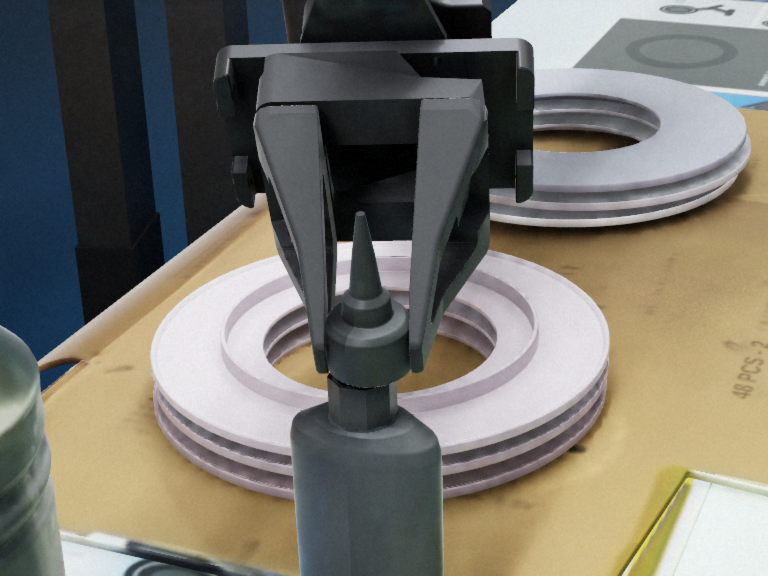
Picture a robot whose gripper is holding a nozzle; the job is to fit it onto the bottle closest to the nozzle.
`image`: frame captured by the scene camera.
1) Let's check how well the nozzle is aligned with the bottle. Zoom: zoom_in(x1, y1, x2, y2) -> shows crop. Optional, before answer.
zoom_in(260, 160, 530, 430)
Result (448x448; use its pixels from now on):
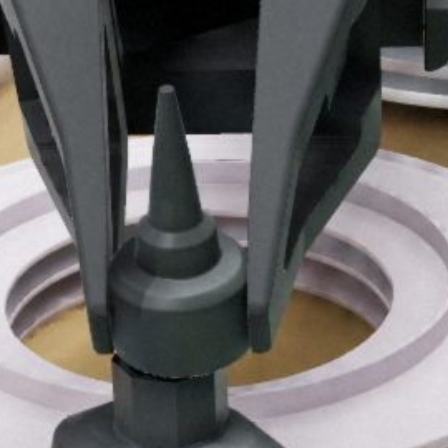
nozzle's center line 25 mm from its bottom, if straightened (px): (178, 210)

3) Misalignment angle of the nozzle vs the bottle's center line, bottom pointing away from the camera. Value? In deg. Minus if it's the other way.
8.0

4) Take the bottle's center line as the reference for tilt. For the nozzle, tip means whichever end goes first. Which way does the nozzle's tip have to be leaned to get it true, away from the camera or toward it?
Toward
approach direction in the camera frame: [0.03, 0.90, 0.43]

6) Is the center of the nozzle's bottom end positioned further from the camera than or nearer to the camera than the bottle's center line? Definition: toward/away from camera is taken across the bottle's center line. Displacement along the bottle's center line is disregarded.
nearer

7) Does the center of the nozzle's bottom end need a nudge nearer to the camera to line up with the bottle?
no
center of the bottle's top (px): (168, 354)
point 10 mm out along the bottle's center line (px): (166, 306)
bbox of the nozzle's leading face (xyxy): [111, 293, 255, 378]
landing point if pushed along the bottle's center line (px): (184, 359)

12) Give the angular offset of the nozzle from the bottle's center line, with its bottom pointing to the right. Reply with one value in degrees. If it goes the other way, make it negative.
1.3

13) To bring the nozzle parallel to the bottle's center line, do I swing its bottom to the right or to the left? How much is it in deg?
1.3° left

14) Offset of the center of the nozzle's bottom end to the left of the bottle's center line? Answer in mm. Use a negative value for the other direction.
-3
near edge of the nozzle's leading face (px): (185, 379)
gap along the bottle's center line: 5 mm
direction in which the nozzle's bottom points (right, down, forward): [0.05, 0.83, 0.55]
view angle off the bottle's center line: 61.4°
